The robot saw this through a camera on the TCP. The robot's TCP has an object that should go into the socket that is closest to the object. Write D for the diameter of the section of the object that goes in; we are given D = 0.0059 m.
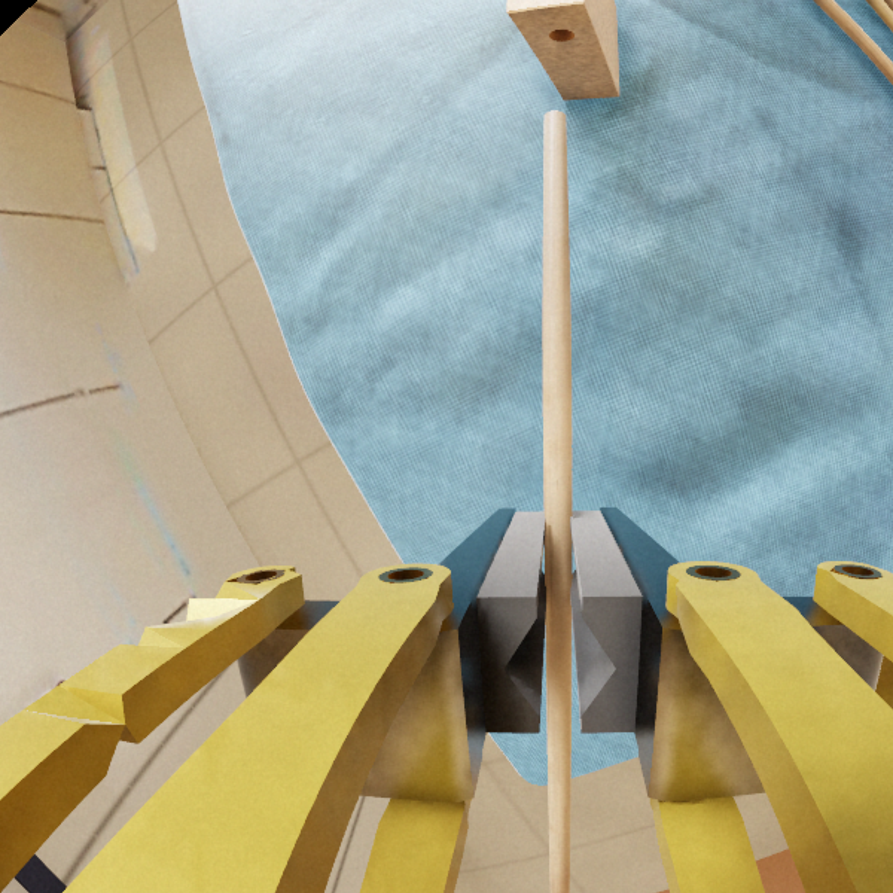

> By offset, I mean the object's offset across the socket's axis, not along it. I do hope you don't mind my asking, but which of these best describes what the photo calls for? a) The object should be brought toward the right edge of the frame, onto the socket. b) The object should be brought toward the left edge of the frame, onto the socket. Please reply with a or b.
a
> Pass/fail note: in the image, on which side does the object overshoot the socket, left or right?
Left
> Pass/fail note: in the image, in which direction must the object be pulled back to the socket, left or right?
Right
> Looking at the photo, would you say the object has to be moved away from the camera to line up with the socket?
Yes
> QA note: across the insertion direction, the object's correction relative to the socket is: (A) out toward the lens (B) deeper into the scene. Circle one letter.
B
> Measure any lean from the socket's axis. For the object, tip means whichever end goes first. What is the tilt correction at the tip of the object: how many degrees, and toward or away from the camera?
6° toward the camera
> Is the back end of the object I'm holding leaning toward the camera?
Yes.
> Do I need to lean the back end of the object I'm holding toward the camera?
No.
